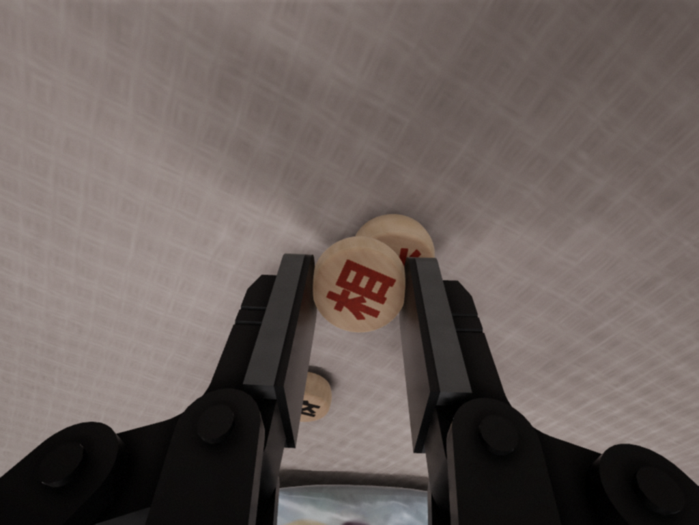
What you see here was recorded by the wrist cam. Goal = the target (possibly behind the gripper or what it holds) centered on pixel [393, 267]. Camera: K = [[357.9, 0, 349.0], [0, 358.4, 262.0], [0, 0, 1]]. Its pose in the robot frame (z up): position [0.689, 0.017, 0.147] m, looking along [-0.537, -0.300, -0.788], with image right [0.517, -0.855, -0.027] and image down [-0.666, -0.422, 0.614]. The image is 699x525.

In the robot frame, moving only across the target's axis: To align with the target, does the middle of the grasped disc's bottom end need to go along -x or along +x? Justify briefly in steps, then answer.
Move right ≈ 9.5 mm, along [0.59, -0.81, 0.00]
Move farther from the camera ≈ 1.3 mm, along [-0.81, -0.59, 0.00]
x: 9.5 × 0.59 + 1.3 × -0.81 = 4.6 mm
So: +x

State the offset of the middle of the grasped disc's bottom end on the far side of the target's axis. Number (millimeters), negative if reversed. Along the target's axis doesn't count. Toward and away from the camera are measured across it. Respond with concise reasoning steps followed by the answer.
Leading end at (359, 276), target at (393, 267)
Gap along the axis ≈ 4.6 mm
Pushed straight on, it lands at (359, 265)
Its miss has a component of 3.5 px closer to the camera
Scale that way ≈ 2.77 px/mm
Offset = 3.5 / 2.77 = 1.3 mm
So: -1.3

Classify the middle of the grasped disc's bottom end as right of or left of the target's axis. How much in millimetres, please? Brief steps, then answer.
Leading end at (359, 276), target at (393, 267)
Gap along the axis ≈ 4.6 mm
Pushed straight on, it lands at (359, 265)
Its miss has a component of 33.6 px left
Scale that way ≈ 3.55 px/mm
Offset = 33.6 / 3.55 = 9.5 mm
So: 9.5 mm left

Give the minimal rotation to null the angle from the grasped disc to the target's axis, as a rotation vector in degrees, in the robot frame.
[9, -15, 0]

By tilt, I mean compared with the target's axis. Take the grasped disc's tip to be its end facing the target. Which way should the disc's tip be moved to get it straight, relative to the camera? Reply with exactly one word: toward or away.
toward

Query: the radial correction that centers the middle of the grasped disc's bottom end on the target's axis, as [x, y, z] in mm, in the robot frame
[4.6, -8.4, 0.0]
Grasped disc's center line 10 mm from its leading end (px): (359, 291)
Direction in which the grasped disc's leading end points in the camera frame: [0.03, -0.34, 0.94]
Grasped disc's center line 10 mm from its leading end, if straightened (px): (359, 302)
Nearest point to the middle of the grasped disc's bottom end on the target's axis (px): (394, 278)
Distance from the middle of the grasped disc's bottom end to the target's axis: 9.6 mm
